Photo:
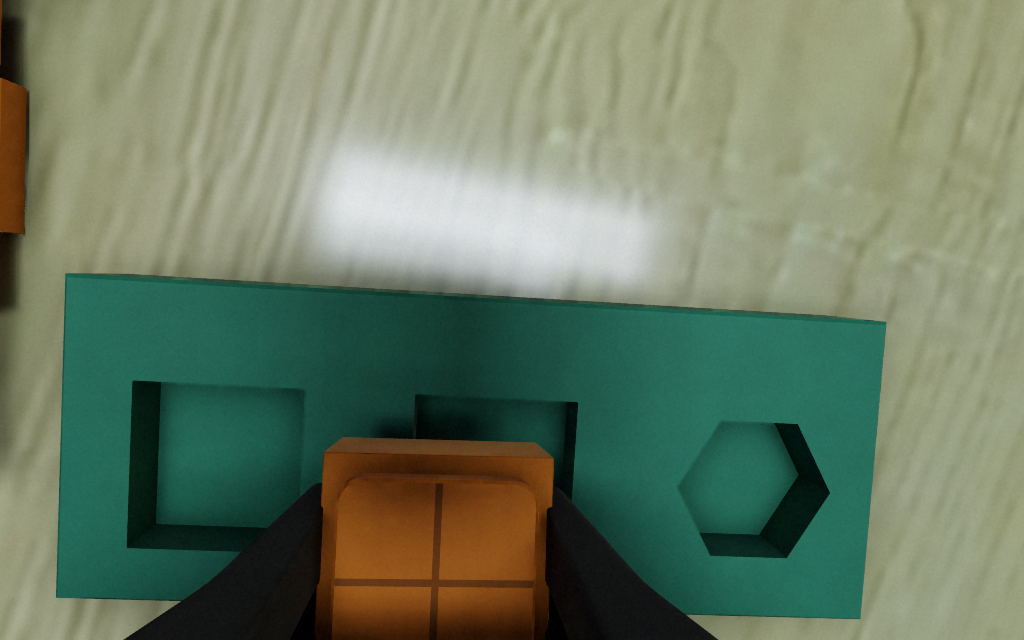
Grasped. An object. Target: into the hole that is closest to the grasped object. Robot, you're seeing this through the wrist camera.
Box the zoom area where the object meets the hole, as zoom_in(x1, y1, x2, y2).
zoom_in(210, 190, 660, 640)
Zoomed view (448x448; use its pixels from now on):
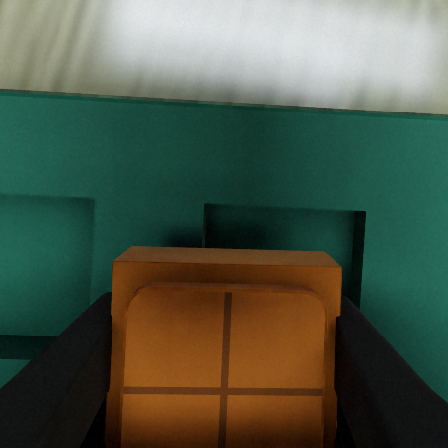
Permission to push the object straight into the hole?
Not yet. Tilt the object's back end 6° away from the camera, pivoting on its leading end. Move the object 10.6 mm right and 1.1 mm towards the camera. Then slide it straight in.
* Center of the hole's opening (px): (281, 288)
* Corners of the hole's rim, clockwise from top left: (204, 203), (366, 211), (356, 370), (195, 365)
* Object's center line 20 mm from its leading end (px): (224, 382)
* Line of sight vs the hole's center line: 16°
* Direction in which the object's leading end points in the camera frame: [-0.10, 0.05, 0.99]
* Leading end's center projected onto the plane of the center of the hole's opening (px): (228, 297)
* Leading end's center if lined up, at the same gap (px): (290, 336)
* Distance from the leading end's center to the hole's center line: 10.7 mm
